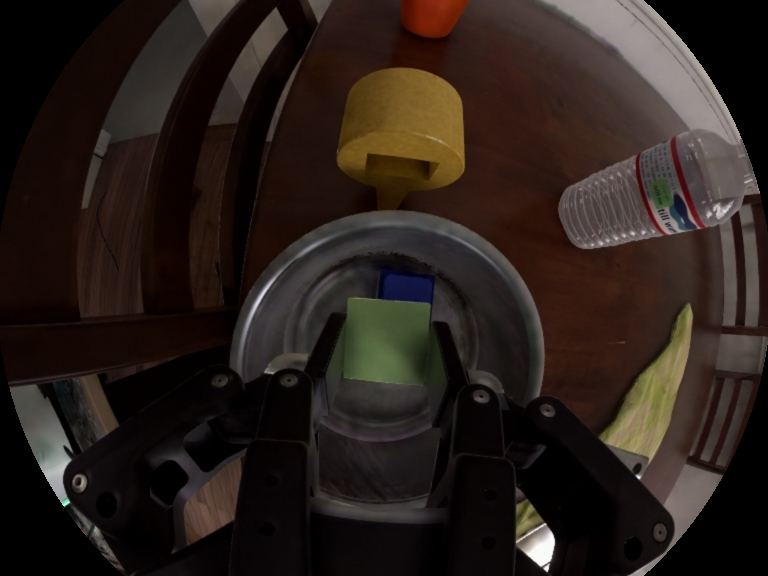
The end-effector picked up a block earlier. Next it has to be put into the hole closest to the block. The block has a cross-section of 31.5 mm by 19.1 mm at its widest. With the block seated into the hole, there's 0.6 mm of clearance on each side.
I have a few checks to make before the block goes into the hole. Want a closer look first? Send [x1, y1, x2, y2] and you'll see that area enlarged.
[240, 30, 620, 410]
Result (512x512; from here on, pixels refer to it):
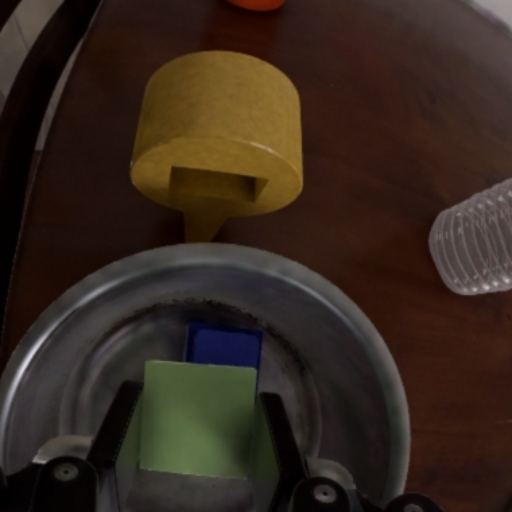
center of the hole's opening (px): [215, 185]
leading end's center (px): [203, 364]
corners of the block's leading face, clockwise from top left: [144, 360], [158, 360], [253, 367], [257, 368]
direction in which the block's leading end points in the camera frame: [0.07, -1.00, 0.03]
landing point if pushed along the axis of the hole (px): [218, 178]

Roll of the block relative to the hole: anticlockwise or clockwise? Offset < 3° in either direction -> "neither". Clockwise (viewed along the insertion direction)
anticlockwise

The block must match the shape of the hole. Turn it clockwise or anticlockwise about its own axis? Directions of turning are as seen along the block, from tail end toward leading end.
clockwise

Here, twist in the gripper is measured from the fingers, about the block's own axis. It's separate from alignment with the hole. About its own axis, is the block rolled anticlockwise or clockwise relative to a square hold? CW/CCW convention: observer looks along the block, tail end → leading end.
anticlockwise

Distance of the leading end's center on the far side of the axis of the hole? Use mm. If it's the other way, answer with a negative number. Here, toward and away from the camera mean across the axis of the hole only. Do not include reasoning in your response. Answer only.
-4.9

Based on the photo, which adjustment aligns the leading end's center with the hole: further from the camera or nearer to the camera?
further

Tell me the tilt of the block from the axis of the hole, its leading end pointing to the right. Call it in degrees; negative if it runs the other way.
-1
